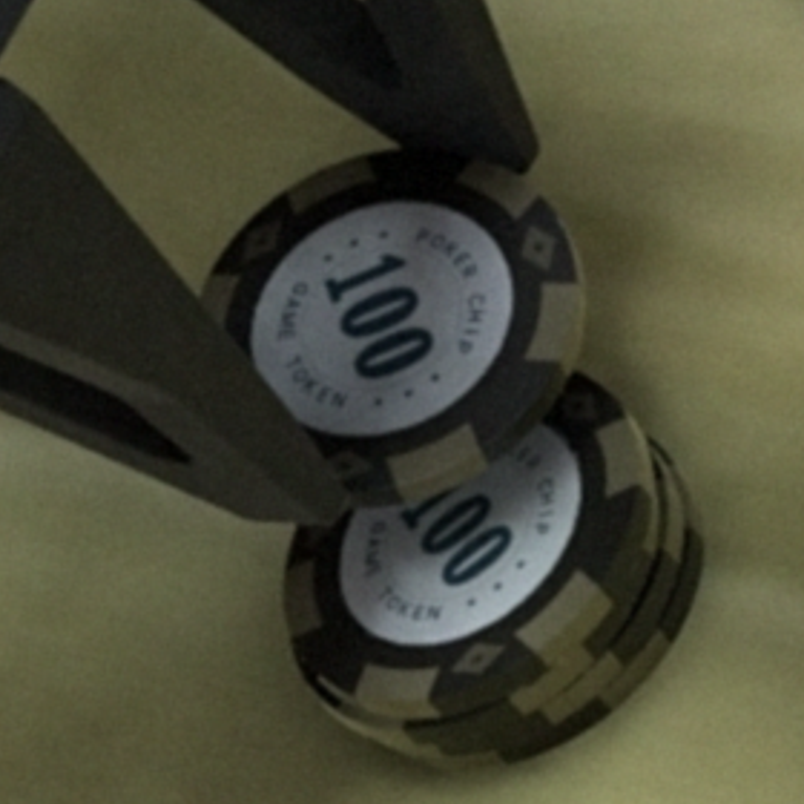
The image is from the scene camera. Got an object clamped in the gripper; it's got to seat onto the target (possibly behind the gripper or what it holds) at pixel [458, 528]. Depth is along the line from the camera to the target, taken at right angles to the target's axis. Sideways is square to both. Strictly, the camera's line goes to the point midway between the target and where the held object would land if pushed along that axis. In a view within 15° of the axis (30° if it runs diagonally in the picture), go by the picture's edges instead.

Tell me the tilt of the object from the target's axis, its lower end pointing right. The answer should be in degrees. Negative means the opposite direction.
-6.6

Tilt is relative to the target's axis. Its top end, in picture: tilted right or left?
right

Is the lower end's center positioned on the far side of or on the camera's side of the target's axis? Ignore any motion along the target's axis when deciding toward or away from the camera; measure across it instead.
far side

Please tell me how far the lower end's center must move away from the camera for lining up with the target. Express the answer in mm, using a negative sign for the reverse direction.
-15

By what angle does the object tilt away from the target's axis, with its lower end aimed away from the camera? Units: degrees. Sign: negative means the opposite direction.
12.0

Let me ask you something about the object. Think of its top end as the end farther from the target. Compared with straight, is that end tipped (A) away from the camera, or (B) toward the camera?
B

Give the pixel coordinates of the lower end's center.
(390, 334)

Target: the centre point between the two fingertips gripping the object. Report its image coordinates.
(402, 338)

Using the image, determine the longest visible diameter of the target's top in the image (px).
407 px

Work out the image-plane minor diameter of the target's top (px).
281 px

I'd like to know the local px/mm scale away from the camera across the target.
7.0

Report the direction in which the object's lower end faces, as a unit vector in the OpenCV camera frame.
[0.30, 0.50, 0.81]

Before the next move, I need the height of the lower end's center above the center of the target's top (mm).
12 mm

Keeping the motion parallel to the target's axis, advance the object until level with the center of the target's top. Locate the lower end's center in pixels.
(447, 400)

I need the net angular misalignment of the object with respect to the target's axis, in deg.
13.7°
